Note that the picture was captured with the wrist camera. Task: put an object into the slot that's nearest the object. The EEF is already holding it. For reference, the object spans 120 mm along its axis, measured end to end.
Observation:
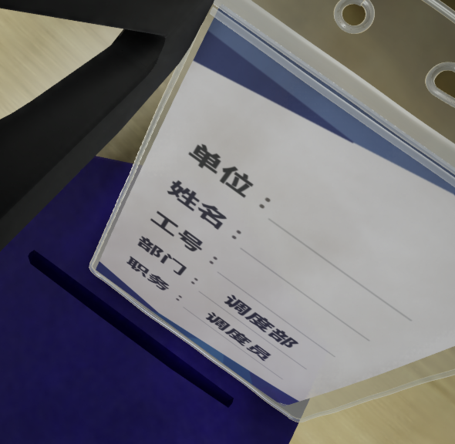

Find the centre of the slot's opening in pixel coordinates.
(129, 329)
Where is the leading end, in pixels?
(190, 345)
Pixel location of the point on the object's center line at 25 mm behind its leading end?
(222, 319)
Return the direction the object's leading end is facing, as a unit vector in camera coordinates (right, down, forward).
[-0.29, 0.44, 0.85]
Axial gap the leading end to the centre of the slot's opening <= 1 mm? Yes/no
no
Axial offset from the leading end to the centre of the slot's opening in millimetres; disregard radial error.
14.3 mm
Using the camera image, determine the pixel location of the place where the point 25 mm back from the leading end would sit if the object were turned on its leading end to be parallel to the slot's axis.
(222, 321)
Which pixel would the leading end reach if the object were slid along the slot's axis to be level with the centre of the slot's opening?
(175, 356)
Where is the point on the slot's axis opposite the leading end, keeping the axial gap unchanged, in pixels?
(140, 316)
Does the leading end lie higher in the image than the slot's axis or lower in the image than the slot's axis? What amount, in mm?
lower, 7.4 mm
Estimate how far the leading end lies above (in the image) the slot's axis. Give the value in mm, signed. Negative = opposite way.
-7.4
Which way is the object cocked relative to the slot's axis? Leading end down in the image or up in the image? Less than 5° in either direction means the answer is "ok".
ok
